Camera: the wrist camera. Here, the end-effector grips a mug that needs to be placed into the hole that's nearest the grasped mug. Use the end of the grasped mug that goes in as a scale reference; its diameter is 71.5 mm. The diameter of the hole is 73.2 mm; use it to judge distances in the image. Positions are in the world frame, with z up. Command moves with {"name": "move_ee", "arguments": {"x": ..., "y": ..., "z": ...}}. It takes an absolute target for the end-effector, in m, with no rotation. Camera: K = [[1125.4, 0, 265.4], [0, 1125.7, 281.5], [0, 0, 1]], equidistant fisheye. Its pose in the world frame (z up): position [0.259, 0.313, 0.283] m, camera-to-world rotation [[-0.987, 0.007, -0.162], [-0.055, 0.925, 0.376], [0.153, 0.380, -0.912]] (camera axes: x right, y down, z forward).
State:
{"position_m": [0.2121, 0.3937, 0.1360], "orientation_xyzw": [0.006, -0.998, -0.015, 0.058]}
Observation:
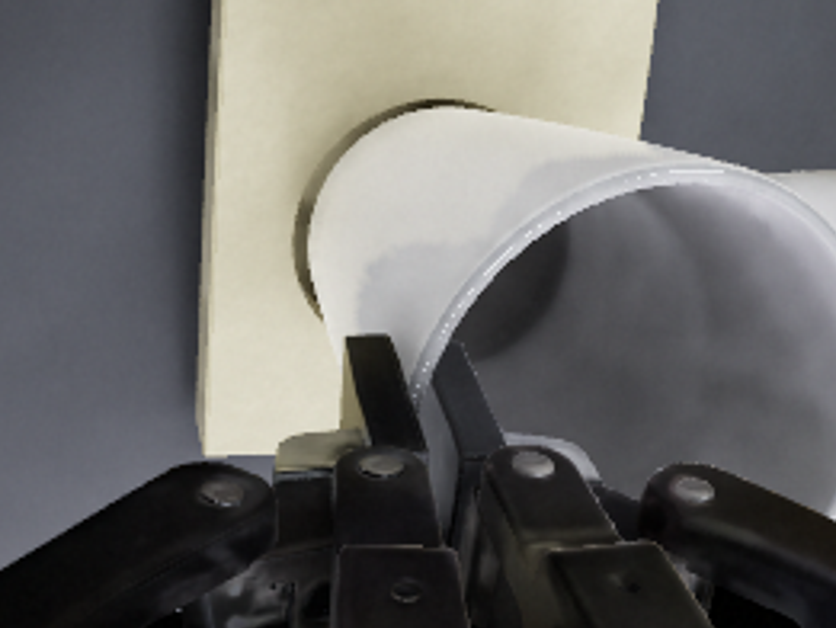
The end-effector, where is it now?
[0.2121, 0.3937, 0.1360]
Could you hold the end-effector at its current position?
{"name": "move_ee", "arguments": {"x": 0.2121, "y": 0.3937, "z": 0.1360}}
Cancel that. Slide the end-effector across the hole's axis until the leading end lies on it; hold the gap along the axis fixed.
{"name": "move_ee", "arguments": {"x": 0.2128, "y": 0.3946, "z": 0.1360}}
